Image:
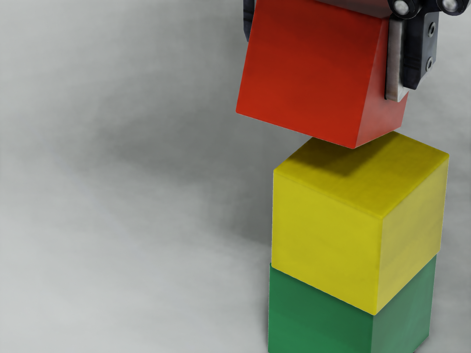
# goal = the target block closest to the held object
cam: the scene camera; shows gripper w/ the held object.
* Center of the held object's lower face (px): (319, 120)
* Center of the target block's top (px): (361, 161)
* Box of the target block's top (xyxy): [271, 108, 451, 218]
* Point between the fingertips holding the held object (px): (336, 75)
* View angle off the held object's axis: 76°
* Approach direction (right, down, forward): [0.00, 0.79, 0.61]
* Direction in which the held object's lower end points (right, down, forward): [-0.18, 0.94, 0.29]
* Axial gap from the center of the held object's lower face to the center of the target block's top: 14.6 mm
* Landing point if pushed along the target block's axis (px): (317, 151)
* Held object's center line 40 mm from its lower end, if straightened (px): (322, 32)
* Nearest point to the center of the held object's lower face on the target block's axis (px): (363, 130)

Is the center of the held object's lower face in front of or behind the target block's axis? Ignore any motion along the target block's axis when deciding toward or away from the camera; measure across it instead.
Behind

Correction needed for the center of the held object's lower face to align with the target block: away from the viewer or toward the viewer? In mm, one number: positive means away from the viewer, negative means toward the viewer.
-4.7

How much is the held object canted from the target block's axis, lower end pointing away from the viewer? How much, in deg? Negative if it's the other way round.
-21

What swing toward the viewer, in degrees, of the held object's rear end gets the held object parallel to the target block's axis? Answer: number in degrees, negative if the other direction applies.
21

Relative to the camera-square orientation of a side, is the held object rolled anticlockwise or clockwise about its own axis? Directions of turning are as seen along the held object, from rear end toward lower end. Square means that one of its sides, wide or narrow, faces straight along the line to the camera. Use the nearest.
Clockwise

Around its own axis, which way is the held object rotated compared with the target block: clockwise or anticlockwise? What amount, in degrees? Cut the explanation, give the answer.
Anticlockwise, 8°
